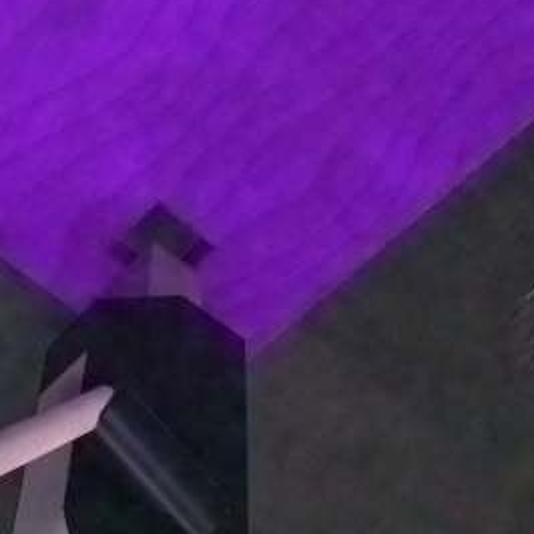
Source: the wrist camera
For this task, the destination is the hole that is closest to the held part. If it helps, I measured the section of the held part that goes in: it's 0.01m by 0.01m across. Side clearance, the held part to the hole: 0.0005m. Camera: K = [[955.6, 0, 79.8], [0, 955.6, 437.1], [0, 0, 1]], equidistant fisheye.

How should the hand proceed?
Swing the held part's tail end 5.4 degrees toward the camera, pivoting on its leading end. Shift the held part 2.1 mm toward the camera. Then slide it straight in.
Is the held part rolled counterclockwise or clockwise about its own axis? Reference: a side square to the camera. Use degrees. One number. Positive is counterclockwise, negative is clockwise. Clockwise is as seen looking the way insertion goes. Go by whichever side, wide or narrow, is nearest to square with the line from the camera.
-35.9
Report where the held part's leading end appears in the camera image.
(157, 266)
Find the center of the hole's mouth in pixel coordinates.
(160, 249)
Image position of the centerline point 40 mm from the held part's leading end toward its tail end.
(142, 459)
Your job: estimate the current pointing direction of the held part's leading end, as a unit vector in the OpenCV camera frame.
[0.11, -0.72, 0.68]
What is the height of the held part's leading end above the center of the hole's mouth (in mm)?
1.7 mm
